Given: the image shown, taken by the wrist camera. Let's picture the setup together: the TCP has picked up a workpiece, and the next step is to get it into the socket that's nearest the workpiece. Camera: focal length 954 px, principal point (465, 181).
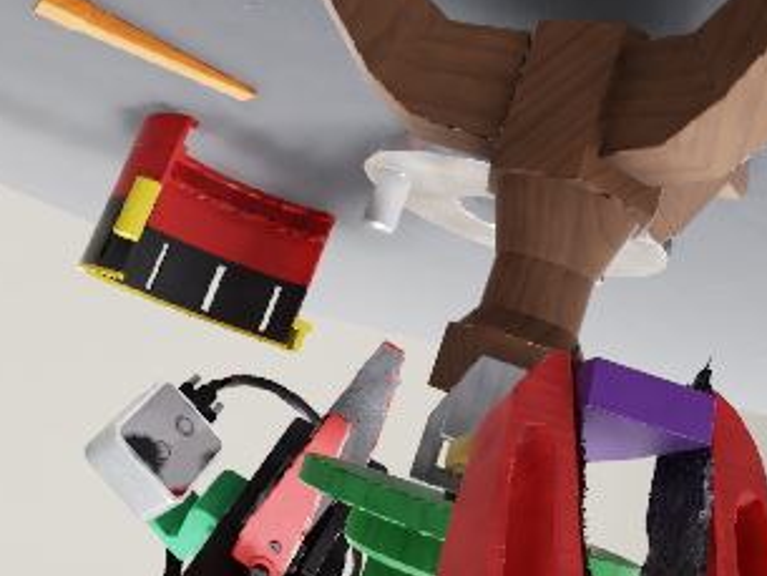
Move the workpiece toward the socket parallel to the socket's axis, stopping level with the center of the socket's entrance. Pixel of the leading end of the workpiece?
(453, 457)
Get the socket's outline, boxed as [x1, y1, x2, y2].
[431, 436, 471, 477]
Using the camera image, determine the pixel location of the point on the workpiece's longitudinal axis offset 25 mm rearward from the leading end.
(502, 443)
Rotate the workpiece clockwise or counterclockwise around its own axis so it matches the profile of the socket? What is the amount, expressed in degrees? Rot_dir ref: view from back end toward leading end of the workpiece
4 deg clockwise
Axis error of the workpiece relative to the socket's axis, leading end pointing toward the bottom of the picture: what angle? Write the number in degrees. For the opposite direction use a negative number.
5
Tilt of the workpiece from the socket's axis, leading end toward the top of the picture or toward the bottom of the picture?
Down
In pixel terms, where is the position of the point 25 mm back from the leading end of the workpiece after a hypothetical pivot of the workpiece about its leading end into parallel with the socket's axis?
(453, 458)
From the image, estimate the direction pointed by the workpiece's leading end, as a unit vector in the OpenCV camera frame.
[-0.32, 0.34, 0.88]
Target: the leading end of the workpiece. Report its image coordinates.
(453, 457)
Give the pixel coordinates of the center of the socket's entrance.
(451, 457)
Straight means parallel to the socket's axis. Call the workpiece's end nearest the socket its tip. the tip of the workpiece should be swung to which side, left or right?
right
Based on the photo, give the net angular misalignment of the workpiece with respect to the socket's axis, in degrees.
19
